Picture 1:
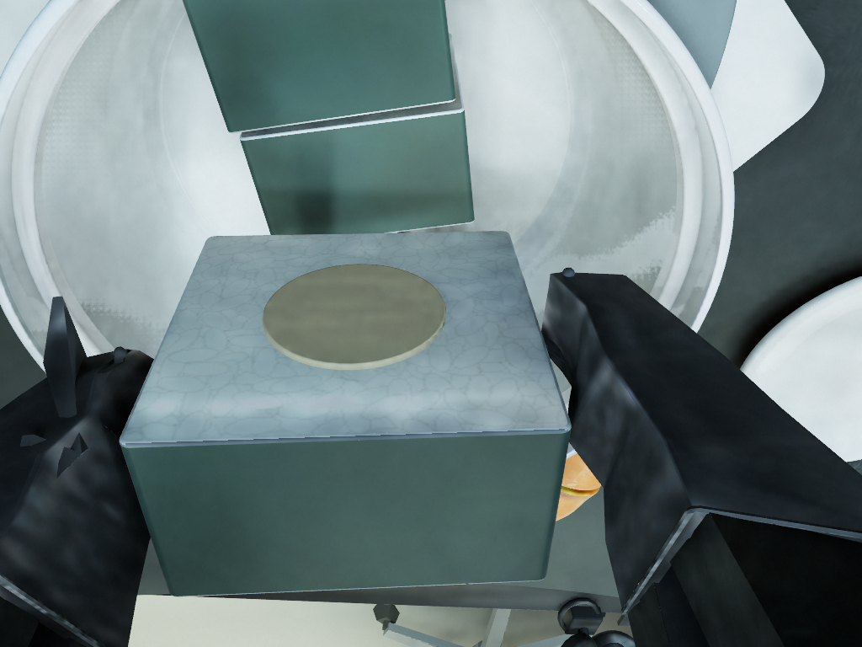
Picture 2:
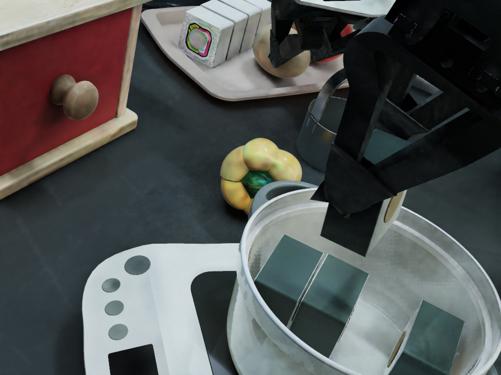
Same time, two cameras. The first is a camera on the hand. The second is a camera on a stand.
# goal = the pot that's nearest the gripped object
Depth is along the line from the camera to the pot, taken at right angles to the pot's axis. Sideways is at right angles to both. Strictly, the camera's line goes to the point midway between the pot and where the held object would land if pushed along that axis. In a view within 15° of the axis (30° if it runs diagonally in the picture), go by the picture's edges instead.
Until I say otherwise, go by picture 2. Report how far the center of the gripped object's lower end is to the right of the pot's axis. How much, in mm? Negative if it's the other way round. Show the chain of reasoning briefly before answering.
Leading end at [360, 226], pot at [373, 275]
Gap along the axis ≈ 18.8 mm
Pushed straight in, it lands at [345, 258]
Its miss has a component of 32.4 px to the left
Scale that way ≈ 2.38 px/mm
Offset = 32.4 / 2.38 = 13.6 mm
Answer: -13.6
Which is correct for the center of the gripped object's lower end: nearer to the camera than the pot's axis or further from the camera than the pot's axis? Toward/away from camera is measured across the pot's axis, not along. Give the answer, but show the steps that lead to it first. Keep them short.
Picture 2: leading end at [360, 226], pot at [373, 275]
Picture 1: leading end at [363, 302], pot at [370, 295]
Let g be the gap along the axis, d the offset away from picture 2's camera, and s the offset to the right in picture 2
s ≈ -13.6 mm
In picture 2 it looks 15.5 mm out along the axis: 0.77 g + 0.63 d + 0.02 s = 15.5
In picture 1 it looks -0.9 mm across the axis (right is positive): 0.98 d + 0.2 s = -0.9
Solving: g = 19.0 mm, d = 1.9 mm
Answer: Further
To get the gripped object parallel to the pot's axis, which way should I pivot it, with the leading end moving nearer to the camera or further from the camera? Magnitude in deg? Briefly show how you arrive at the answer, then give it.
If it were straight, the gripped object would be seen about 54° from end-on
It's seen about 56° from end-on
Its back end leans 56 - 54 = 2° further from the camera, so its leading end points nearer to the camera
Answer: 2° further
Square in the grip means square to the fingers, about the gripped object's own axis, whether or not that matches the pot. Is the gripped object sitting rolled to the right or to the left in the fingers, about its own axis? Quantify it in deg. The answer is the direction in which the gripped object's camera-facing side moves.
4° left
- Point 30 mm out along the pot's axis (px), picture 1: [366, 437]
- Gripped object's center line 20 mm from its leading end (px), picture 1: [359, 403]
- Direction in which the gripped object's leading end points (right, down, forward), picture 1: [-0.06, -0.57, 0.82]
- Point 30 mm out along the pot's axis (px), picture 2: [399, 222]
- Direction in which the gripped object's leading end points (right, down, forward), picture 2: [-0.16, 0.82, 0.55]
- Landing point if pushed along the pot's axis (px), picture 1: [366, 223]
